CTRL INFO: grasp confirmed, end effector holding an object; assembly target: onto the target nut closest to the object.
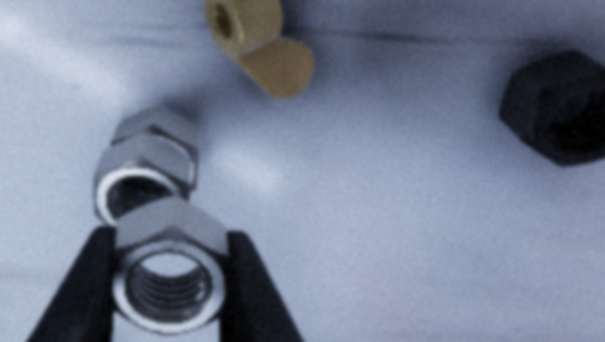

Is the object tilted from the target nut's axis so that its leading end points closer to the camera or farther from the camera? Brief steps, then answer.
If it were straight, the object would be seen about 46° from end-on
It's seen about 39° from end-on
Its rear end leans 46 - 39 = 7° closer to the camera, so its leading end points farther from the camera
So: farther
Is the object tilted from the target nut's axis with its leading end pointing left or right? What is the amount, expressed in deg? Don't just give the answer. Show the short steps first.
Leading end at (169, 245)
10 mm back along its center line: (169, 280)
If it were straight, that would be at (164, 284)
The difference has a component of 3.6 px right
At about 5.09 px/mm, that's 3.6 / 5.09 = 0.7 mm
Its rear end leans asin(0.7 / 10) = 4° that way, so its leading end points left
So: left, 4 degrees
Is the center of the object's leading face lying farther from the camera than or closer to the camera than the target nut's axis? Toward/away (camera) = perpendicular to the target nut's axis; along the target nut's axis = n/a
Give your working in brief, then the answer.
Leading end at (169, 245), target nut at (139, 204)
Gap along the axis ≈ 12.3 mm
Pushed straight on, it lands at (175, 205)
Its miss has a component of 5.2 px closer to the camera
Scale that way ≈ 3.22 px/mm
Offset = 5.2 / 3.22 = 1.6 mm
So: closer
